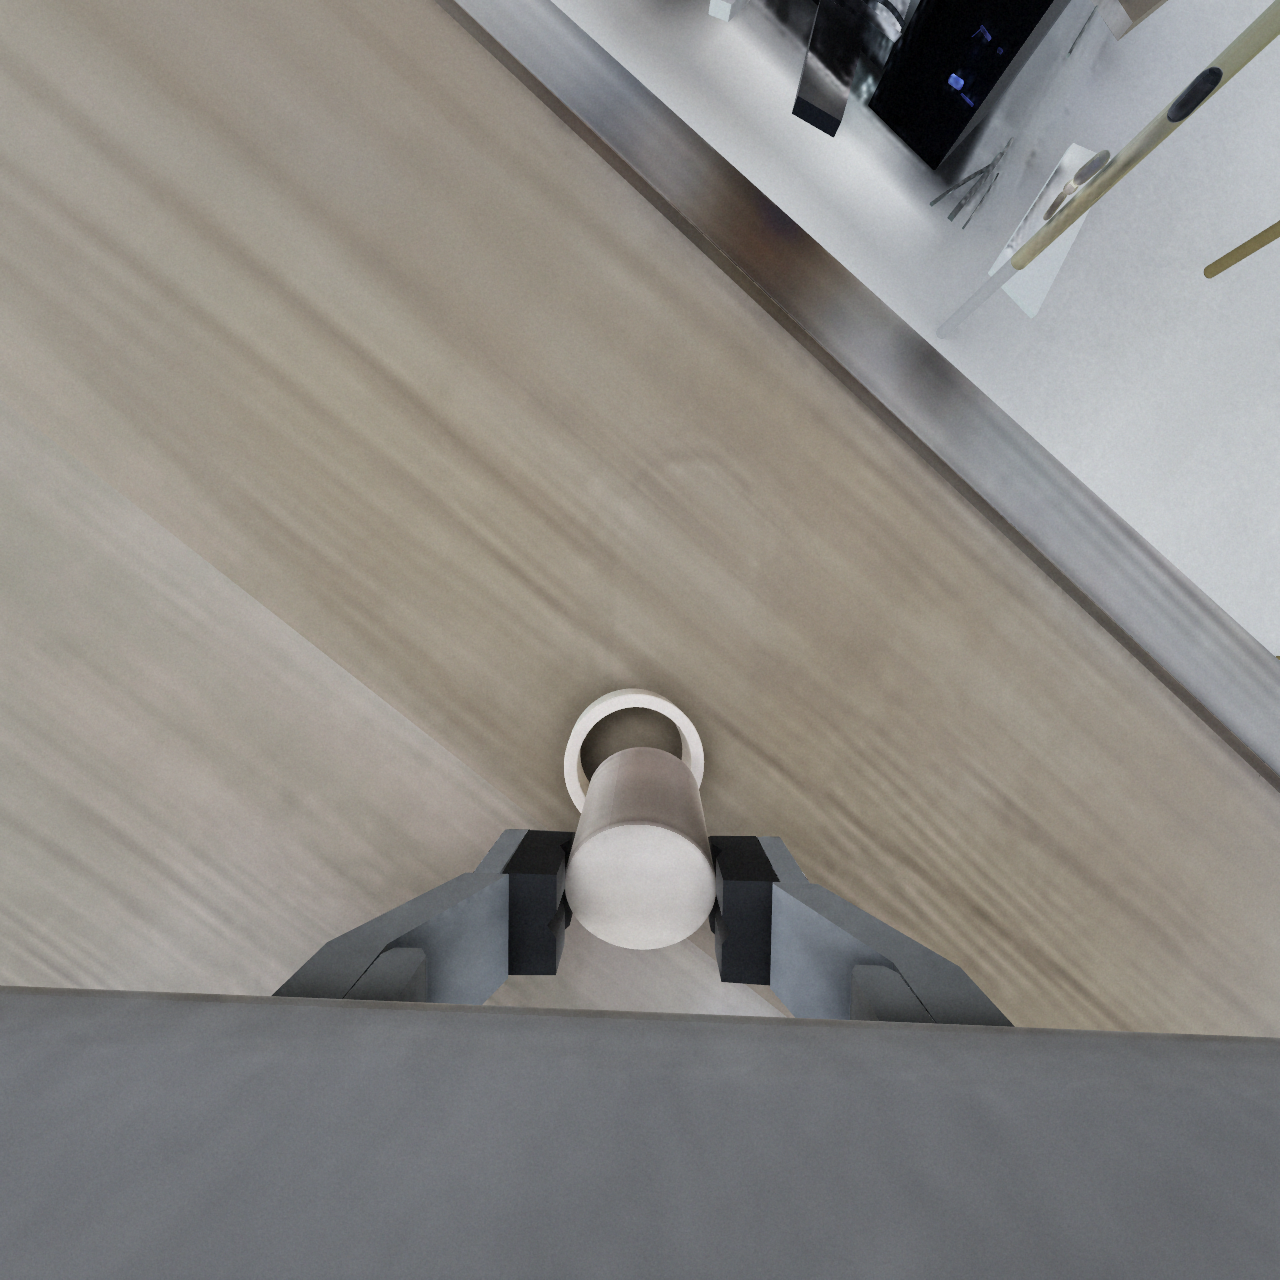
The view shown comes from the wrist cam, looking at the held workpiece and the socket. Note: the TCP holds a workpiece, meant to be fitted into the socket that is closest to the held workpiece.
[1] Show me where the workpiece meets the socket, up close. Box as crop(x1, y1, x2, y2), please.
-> crop(440, 670, 760, 990)
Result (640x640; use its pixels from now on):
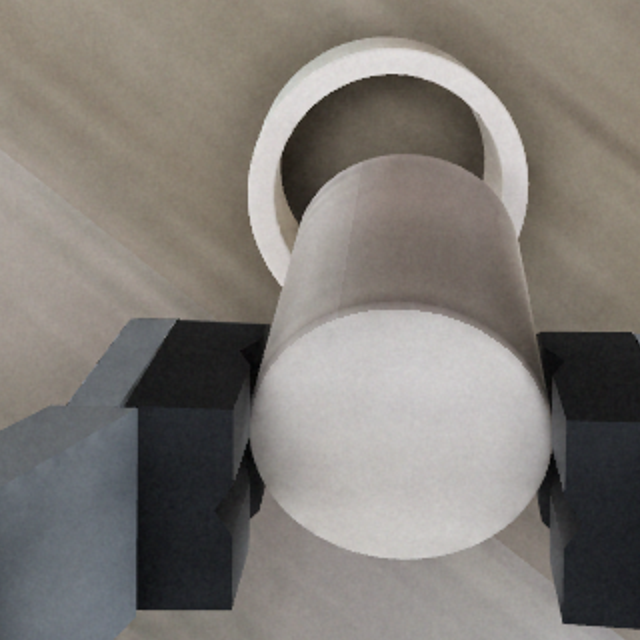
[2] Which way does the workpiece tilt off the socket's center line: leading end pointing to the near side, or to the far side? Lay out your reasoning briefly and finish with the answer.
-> Leading end at (407, 251)
20 mm back along its center line: (402, 368)
If it were straight, that would be at (426, 326)
The difference has a component of 37.2 px to the far side
At about 9.4 px/mm, that's 37.2 / 9.4 = 4.0 mm
Its back end leans asin(4.0 / 20) = 12° that way, so its leading end points to the near side
So: Near side
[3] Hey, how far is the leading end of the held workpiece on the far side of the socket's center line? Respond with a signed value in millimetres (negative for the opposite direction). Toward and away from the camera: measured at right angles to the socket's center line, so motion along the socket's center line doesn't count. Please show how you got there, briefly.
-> Leading end at (407, 251), socket at (390, 190)
Gap along the axis ≈ 8.1 mm
Pushed straight in, it lands at (401, 229)
Its miss has a component of 40.1 px to the far side
Scale that way ≈ 7.01 px/mm
Offset = 40.1 / 7.01 = 5.7 mm
So: 5.7
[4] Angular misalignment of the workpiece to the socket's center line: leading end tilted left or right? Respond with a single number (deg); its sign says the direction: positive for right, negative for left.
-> 10
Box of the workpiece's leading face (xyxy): [297, 150, 518, 346]
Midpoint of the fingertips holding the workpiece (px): (402, 382)
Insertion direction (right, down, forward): [-0.09, 0.01, 1.00]
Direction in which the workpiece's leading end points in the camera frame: [0.03, -0.22, 0.97]
